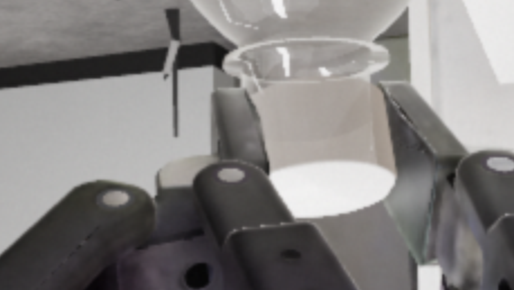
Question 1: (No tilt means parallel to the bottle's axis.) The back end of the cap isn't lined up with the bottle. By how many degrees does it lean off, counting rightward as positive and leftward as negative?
+5.3°
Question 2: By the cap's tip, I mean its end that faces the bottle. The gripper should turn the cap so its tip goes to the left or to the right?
So the tip goes to the right.
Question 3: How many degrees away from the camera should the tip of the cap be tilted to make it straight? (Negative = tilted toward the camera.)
-16.4°
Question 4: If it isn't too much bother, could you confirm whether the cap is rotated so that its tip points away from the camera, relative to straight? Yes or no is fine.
Yes
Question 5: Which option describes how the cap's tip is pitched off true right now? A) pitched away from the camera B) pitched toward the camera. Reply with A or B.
A
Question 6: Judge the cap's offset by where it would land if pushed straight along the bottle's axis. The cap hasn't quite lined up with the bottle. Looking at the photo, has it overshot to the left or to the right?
It has overshot to the right.
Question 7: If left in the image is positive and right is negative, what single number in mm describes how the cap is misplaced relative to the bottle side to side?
-0.9 mm
